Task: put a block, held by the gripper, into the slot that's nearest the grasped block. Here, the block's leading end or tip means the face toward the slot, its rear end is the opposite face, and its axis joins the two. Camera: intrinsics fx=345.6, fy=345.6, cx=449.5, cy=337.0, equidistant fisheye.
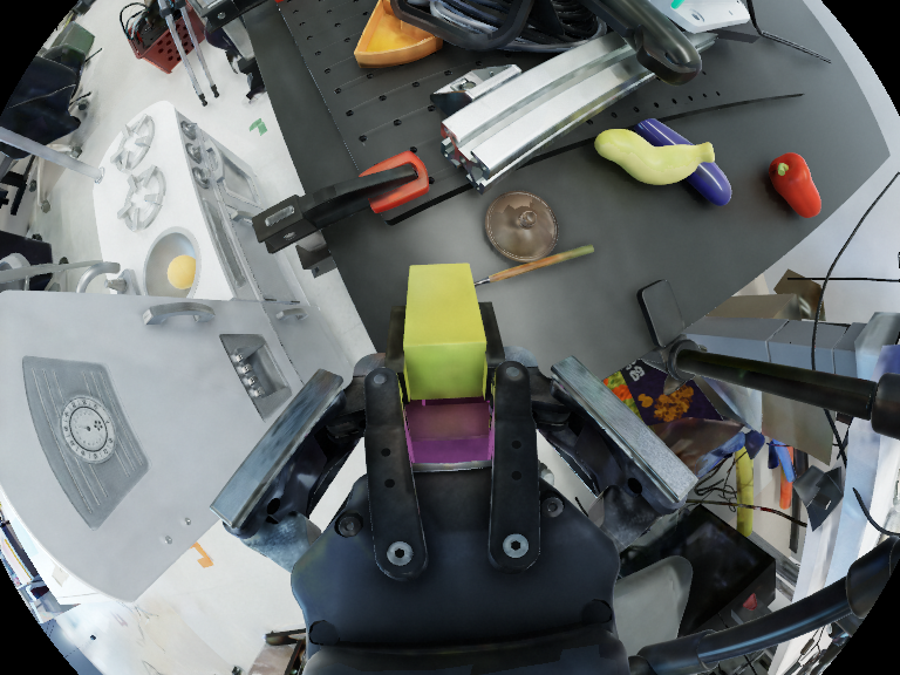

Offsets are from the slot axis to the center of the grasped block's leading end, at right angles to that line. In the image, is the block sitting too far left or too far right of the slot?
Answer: Left

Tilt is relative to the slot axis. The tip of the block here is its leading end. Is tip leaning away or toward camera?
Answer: away

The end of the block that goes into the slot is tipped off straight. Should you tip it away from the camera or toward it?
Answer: toward

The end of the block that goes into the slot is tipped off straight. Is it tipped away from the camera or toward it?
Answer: away
